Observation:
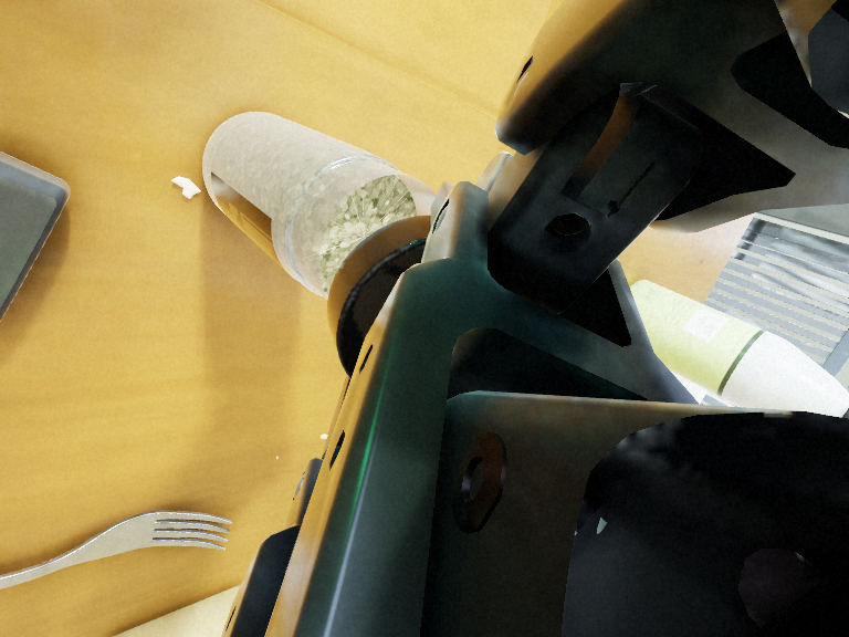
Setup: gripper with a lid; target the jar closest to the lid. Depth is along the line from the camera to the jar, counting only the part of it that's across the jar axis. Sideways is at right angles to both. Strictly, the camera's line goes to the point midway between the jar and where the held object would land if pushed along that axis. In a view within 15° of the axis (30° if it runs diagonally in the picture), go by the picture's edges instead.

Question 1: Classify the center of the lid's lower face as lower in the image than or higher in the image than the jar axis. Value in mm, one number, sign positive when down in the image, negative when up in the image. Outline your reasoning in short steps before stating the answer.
Leading end at (418, 302), jar at (364, 236)
Gap along the axis ≈ 25.6 mm
Pushed straight on, it lands at (363, 263)
Its miss has a component of 22.7 px down in the image
Scale that way ≈ 3.57 px/mm
Offset = 22.7 / 3.57 = 6.4 mm
Answer: 6.4
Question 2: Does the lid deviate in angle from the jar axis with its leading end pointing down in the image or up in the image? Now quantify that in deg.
12° up
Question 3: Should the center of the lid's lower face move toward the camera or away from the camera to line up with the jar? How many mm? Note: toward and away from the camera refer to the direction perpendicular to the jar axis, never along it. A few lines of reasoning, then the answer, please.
Leading end at (418, 302), jar at (364, 236)
Gap along the axis ≈ 25.6 mm
Pushed straight on, it lands at (363, 263)
Its miss has a component of 14.4 px away from the camera
Scale that way ≈ 2.83 px/mm
Offset = 14.4 / 2.83 = 5.1 mm
Answer: 5.1 mm toward
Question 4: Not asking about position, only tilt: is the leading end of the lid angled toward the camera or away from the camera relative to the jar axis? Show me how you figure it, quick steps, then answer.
Leading end at (418, 302)
10 mm back along its center line: (432, 324)
If it were straight, that would be at (444, 321)
The difference has a component of 6.4 px toward the camera
At about 2.66 px/mm, that's 6.4 / 2.66 = 2.4 mm
Its back end leans asin(2.4 / 10) = 14° that way, so its leading end points away from the camera
Answer: away
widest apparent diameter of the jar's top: 134 px
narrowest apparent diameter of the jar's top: 108 px
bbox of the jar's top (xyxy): [301, 167, 417, 296]
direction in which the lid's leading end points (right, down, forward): [-0.34, -0.52, 0.78]
